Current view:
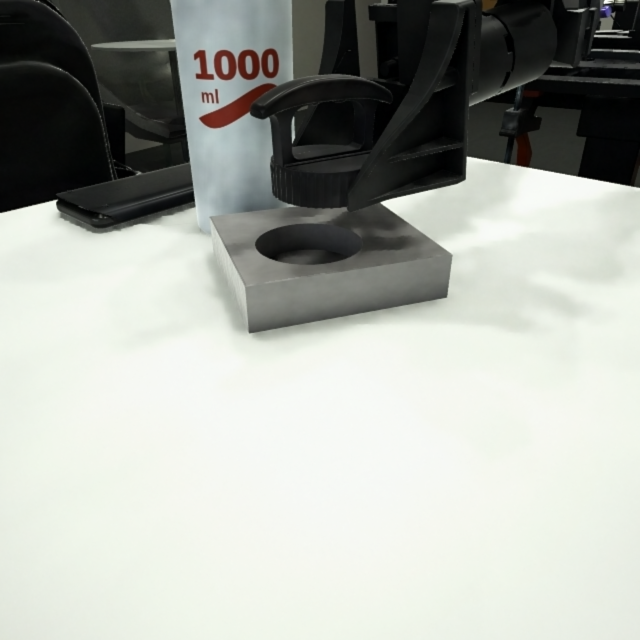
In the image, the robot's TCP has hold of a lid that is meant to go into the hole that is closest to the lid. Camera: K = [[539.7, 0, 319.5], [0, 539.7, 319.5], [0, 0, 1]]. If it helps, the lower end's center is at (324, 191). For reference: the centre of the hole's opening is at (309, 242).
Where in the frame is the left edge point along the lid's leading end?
(272, 191)

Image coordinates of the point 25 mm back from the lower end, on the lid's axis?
(324, 152)

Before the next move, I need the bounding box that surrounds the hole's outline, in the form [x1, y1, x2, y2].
[255, 223, 362, 264]

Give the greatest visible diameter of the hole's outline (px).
108 px

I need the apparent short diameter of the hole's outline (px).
41 px

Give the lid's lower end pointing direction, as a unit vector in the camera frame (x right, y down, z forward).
[0.00, 0.86, 0.52]

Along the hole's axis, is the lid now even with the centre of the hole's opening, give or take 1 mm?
No

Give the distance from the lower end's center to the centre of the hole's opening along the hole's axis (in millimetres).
34.8 mm

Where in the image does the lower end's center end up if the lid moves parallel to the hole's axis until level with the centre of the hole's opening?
(324, 241)

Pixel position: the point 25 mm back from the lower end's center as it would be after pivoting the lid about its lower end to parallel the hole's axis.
(324, 152)

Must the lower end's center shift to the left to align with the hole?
Yes

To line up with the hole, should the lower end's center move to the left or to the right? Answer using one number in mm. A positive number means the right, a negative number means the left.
-10.6

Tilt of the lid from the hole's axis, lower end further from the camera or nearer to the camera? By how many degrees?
Further, 1°
